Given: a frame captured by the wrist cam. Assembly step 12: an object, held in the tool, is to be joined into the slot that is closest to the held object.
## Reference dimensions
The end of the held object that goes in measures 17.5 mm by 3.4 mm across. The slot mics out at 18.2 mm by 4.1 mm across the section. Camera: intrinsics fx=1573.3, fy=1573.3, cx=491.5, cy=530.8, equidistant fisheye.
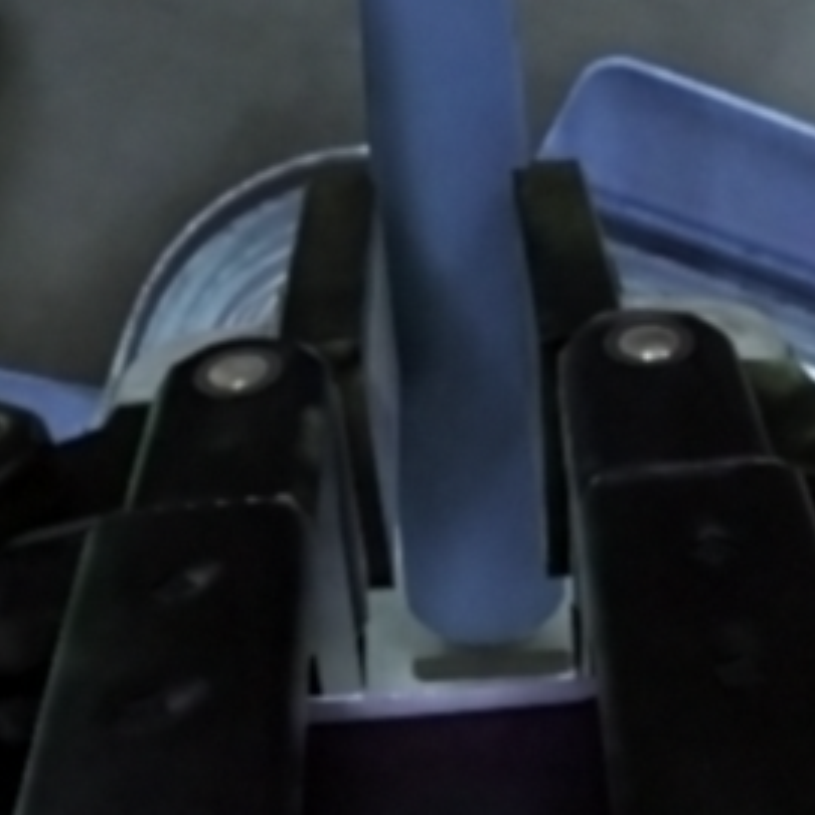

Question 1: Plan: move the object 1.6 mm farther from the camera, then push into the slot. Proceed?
Not yet. That move goes the wrong way. Tilt the object's back end 3° right, pivoting on its leading end. Move the object 1.6 mm closer to the camera. Then slide it straight in.

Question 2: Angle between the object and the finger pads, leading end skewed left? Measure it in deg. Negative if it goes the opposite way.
-1

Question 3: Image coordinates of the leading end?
(490, 638)

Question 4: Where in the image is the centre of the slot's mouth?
(492, 665)

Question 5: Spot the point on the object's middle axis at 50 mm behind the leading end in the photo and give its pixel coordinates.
(451, 236)

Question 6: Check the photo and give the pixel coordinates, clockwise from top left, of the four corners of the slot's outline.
(410, 657), (571, 648), (575, 673), (411, 683)

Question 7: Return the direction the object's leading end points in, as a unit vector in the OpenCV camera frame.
[0.07, 0.78, 0.62]

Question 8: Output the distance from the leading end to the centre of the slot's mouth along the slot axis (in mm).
2.6 mm

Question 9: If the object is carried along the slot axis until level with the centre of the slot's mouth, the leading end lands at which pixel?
(490, 655)

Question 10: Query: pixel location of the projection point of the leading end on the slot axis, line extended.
(491, 648)

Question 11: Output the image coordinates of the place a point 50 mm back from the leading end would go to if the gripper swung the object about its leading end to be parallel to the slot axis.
(481, 239)
